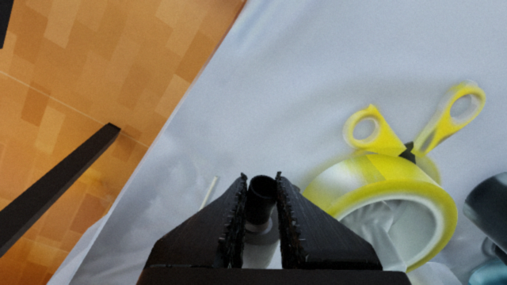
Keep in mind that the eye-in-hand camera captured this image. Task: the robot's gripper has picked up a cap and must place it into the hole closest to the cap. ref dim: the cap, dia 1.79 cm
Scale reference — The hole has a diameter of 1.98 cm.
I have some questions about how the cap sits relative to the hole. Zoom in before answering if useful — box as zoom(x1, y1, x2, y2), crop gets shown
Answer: zoom(190, 150, 290, 250)
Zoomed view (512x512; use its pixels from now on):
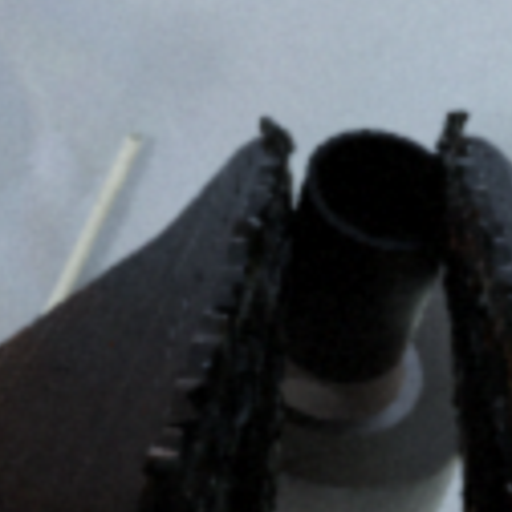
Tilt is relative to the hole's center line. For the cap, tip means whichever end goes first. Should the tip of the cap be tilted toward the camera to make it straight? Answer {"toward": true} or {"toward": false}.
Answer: {"toward": true}
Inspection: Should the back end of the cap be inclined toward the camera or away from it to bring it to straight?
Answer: The back end should be inclined 8° away from the camera.
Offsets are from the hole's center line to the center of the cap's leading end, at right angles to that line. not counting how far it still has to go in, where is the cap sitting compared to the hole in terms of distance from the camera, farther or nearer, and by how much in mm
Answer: farther, 2 mm
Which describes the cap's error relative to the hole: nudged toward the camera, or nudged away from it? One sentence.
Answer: It's nudged away from the camera.
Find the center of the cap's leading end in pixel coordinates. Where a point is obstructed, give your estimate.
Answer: x=336, y=325
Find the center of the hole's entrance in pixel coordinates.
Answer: x=327, y=355
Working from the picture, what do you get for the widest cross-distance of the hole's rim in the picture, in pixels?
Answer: 163 px
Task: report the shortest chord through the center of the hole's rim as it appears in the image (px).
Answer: 117 px
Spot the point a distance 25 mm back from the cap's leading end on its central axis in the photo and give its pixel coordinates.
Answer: x=384, y=186
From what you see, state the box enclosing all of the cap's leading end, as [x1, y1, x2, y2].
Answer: [264, 267, 407, 389]
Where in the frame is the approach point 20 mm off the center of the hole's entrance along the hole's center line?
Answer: x=367, y=232
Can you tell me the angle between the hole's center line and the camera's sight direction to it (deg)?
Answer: 46°
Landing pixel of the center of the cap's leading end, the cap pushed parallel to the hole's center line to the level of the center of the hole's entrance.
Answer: x=329, y=345
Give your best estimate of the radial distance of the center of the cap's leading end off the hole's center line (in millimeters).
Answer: 2 mm
